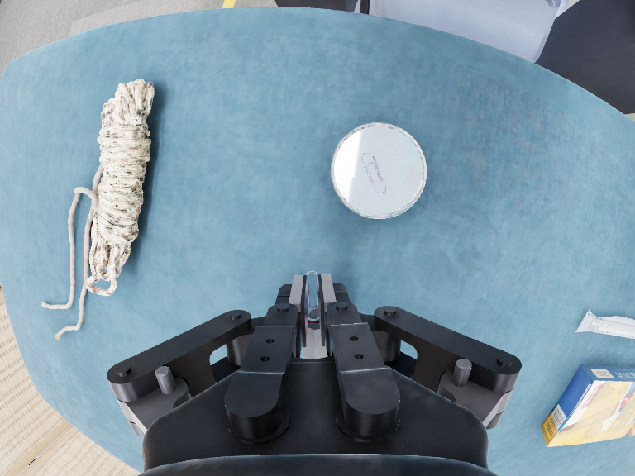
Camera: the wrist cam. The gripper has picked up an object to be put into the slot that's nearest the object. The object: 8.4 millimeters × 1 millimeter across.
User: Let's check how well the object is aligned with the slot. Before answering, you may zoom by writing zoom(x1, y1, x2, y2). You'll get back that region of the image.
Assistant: zoom(270, 240, 370, 340)
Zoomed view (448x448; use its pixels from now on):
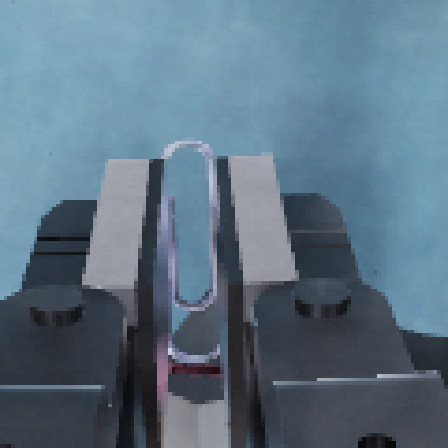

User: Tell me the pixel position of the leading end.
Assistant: (197, 363)

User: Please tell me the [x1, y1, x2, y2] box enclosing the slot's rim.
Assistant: [169, 363, 251, 376]

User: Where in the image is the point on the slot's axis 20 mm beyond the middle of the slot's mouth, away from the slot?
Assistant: (204, 224)

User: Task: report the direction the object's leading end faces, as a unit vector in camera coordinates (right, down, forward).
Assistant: [0.03, 1.00, 0.09]

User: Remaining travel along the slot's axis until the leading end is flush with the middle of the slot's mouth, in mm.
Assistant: 1 mm

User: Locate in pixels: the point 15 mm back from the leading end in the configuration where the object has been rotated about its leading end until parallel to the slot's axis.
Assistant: (191, 254)

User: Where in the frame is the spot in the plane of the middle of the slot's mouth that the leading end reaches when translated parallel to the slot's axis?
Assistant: (197, 371)

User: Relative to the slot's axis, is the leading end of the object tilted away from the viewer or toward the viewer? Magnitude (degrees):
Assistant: 8° toward

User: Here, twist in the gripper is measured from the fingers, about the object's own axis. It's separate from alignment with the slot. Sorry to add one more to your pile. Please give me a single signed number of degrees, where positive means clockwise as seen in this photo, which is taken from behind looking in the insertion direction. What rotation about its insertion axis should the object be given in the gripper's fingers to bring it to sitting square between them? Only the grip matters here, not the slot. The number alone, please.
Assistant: 14

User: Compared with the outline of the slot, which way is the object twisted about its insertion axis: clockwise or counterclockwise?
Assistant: It's twisted counterclockwise.

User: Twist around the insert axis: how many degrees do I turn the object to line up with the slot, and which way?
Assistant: 26°, clockwise

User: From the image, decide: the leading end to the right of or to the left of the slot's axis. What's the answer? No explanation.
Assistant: Left

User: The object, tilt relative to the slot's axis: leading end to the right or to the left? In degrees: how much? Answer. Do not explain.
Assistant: 0°
